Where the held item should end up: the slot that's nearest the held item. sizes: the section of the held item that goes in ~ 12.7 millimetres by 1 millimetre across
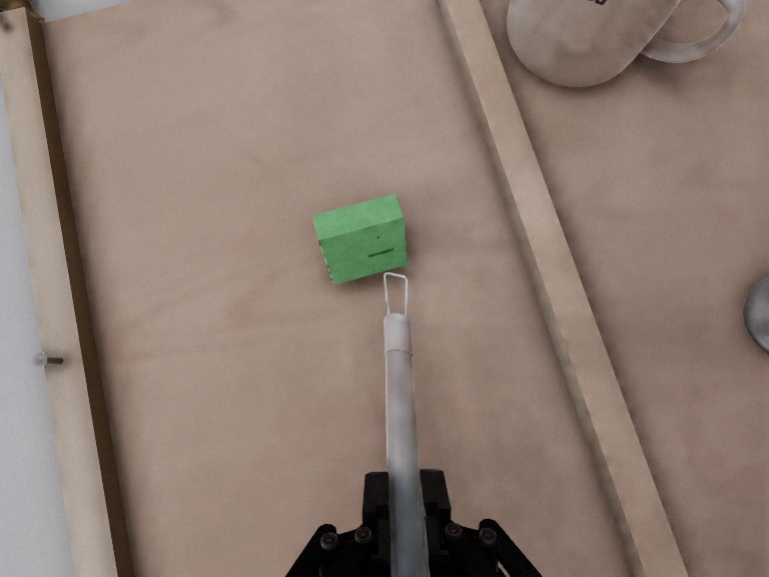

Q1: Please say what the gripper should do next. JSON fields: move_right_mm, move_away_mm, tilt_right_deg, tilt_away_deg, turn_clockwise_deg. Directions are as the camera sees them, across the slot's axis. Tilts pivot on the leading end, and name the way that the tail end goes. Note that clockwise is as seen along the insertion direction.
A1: {"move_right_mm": -3.5, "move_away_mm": -1.1, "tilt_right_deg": 12, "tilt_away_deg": 9, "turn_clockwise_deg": -24}
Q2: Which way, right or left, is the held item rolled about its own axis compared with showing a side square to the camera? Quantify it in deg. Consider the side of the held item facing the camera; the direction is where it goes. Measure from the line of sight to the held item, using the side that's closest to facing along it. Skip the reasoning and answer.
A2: right, 20°
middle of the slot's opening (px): (381, 252)
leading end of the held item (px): (395, 273)
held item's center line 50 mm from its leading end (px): (398, 359)
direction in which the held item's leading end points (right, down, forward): [-0.02, -0.77, 0.64]
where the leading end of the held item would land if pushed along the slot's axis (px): (387, 251)
